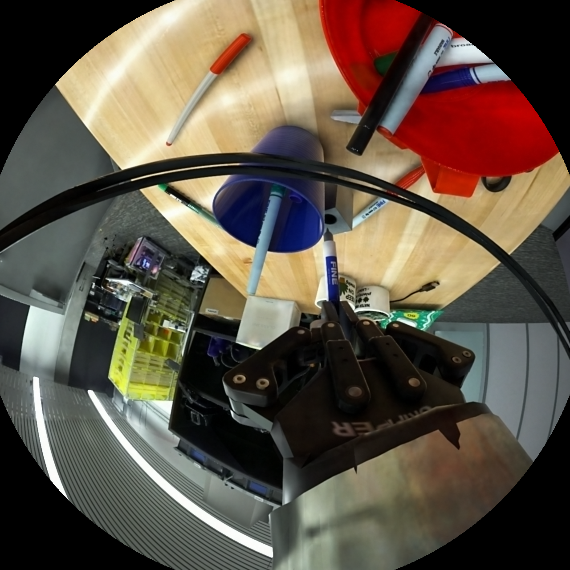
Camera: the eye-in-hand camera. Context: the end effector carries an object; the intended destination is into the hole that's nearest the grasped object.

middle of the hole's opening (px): (328, 219)
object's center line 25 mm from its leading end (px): (329, 254)
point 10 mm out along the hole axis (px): (327, 227)
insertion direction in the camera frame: [0.21, -0.91, 0.35]
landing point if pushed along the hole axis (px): (328, 218)
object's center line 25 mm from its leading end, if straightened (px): (324, 251)
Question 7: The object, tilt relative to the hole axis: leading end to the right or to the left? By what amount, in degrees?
11.9 degrees left
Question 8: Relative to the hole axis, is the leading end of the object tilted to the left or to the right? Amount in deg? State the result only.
11.9 degrees left
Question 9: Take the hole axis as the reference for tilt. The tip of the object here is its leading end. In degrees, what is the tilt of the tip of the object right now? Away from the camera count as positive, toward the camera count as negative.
-11.0°
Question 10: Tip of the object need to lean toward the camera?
No
